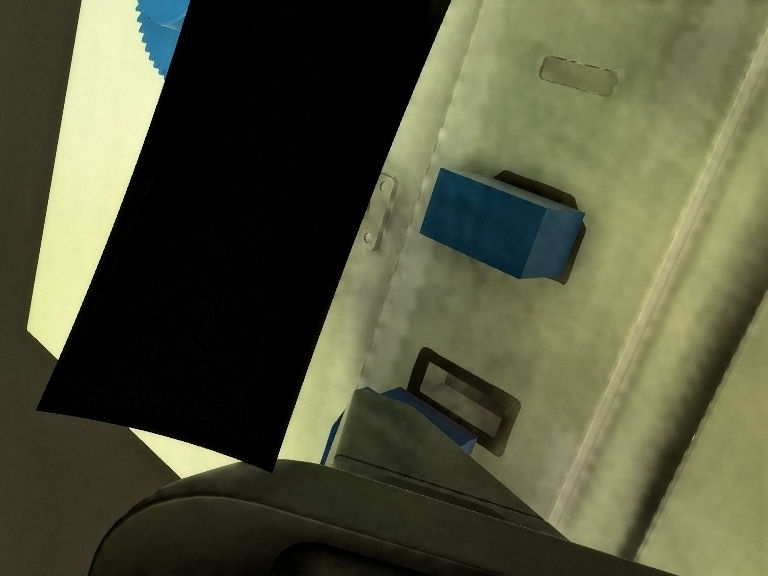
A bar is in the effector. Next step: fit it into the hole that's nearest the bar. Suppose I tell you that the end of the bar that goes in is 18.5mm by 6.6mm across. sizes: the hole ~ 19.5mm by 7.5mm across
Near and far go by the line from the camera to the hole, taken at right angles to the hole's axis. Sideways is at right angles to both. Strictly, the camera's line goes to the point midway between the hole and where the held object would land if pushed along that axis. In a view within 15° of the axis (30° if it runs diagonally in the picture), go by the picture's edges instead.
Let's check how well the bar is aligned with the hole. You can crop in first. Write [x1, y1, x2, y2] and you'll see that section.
[330, 350, 510, 530]
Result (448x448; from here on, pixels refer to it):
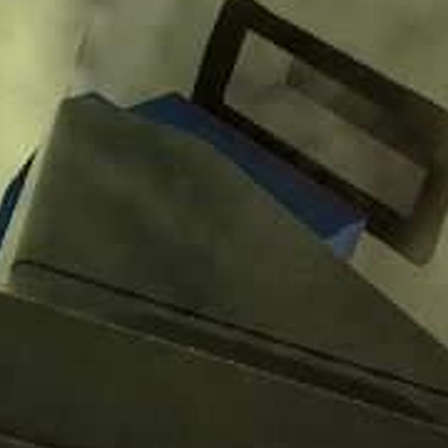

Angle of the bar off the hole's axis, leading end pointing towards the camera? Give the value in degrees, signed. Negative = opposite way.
0

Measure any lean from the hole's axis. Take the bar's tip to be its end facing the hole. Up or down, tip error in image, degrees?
Up 3°

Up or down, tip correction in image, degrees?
Down 3°

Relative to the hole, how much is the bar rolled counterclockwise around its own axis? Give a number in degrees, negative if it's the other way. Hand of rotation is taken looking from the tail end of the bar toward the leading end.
-1

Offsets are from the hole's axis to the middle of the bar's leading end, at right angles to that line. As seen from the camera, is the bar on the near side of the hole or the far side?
far

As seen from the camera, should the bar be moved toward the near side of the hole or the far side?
near
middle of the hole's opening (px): [322, 122]
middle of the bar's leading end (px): [254, 186]
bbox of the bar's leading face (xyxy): [148, 90, 369, 289]
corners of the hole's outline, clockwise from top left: [243, 25], [440, 141], [407, 225], [215, 104]
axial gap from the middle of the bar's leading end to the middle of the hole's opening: 9 mm
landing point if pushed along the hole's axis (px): [312, 164]
